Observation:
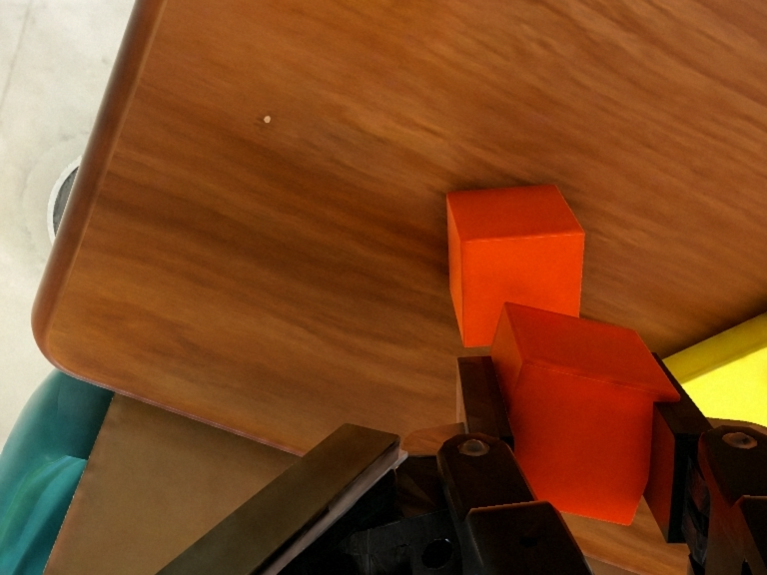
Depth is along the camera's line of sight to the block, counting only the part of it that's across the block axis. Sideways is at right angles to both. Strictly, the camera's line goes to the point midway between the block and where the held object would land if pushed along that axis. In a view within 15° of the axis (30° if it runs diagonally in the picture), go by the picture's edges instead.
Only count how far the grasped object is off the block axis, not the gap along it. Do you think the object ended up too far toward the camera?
No
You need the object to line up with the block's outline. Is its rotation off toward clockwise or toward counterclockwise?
It's off toward clockwise.
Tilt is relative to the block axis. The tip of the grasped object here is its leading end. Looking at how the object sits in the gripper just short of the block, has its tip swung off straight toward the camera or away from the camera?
Its tip has swung 10° away from the camera.
